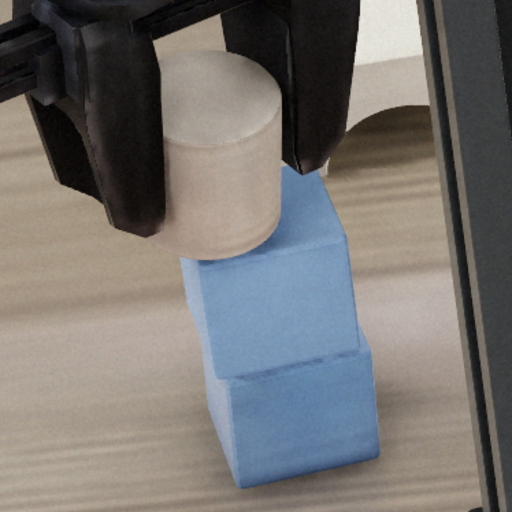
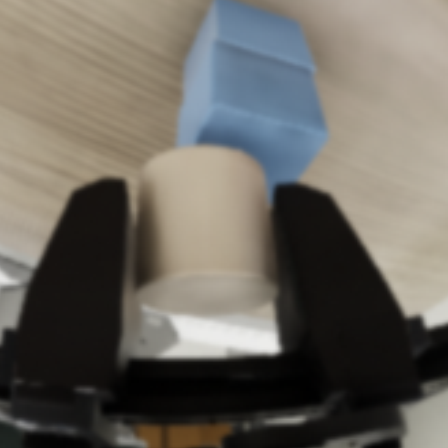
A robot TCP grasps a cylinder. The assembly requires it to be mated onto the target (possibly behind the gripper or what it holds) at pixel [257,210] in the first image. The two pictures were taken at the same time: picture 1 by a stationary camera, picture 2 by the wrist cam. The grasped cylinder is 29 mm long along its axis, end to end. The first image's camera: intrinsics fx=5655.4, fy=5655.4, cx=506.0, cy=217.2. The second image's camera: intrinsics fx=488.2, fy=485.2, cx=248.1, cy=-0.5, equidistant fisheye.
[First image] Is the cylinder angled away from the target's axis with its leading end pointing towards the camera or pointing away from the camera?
Away

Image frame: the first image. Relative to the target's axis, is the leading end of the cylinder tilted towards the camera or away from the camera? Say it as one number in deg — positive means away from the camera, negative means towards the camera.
6

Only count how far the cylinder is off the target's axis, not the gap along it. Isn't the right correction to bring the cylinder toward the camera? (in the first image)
No

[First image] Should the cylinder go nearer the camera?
No

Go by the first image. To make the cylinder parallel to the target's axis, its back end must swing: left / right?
Left

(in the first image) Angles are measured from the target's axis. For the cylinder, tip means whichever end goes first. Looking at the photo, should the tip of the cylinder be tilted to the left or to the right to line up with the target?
To the right.

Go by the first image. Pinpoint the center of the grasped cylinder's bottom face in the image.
(206, 213)

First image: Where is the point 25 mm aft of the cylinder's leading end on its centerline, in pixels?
(205, 113)

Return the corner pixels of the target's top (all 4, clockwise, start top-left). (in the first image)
(167, 187), (314, 156), (348, 234), (198, 266)

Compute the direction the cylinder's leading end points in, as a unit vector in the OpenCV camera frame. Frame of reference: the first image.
[-0.03, 0.76, 0.65]

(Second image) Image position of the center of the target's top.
(249, 163)

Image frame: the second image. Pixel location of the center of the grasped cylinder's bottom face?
(201, 179)

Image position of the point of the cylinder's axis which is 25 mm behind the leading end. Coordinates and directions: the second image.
(206, 279)

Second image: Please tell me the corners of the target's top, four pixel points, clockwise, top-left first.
(213, 106), (332, 137), (278, 208), (171, 185)

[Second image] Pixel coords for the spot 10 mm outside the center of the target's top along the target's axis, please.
(252, 196)

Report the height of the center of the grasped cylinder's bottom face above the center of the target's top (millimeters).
5 mm

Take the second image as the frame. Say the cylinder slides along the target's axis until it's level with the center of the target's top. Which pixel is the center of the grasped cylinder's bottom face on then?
(201, 164)

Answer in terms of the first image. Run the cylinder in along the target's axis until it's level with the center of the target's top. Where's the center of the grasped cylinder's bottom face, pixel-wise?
(208, 232)
